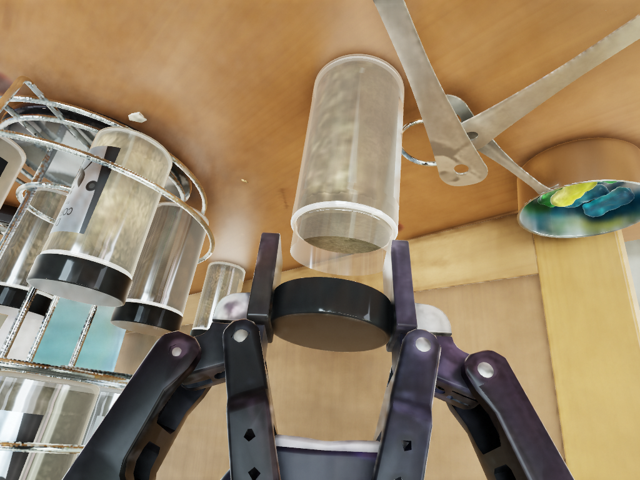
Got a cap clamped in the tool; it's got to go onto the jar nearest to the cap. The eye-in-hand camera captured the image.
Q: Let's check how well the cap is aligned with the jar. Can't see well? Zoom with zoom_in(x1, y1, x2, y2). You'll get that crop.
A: zoom_in(270, 160, 460, 350)
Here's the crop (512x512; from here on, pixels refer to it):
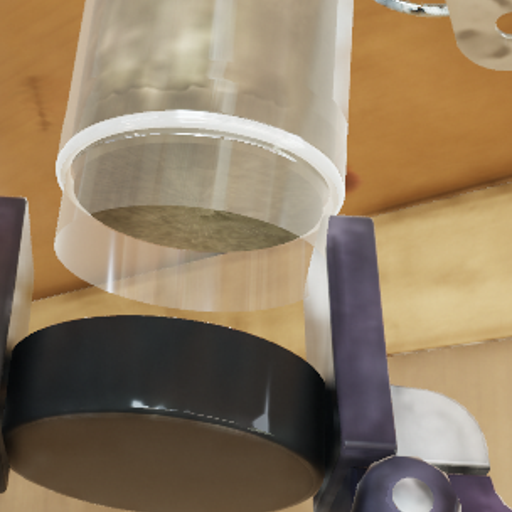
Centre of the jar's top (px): (196, 202)
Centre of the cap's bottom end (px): (166, 384)
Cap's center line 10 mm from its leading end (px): (158, 453)
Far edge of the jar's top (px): (190, 250)
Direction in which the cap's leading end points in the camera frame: [0.11, -0.85, 0.51]
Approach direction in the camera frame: [0.12, -0.90, 0.41]
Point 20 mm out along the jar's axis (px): (182, 330)
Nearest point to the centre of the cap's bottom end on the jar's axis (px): (177, 381)
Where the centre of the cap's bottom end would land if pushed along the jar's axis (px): (186, 207)

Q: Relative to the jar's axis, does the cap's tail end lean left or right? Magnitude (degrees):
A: Right, 1°

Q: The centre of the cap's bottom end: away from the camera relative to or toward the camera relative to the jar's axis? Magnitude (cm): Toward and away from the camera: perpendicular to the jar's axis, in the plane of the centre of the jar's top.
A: Away, 0.20 cm

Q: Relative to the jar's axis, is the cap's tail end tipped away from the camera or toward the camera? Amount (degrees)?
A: Toward, 6°

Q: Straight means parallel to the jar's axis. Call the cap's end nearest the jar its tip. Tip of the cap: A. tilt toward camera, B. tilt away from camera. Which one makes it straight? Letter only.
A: A
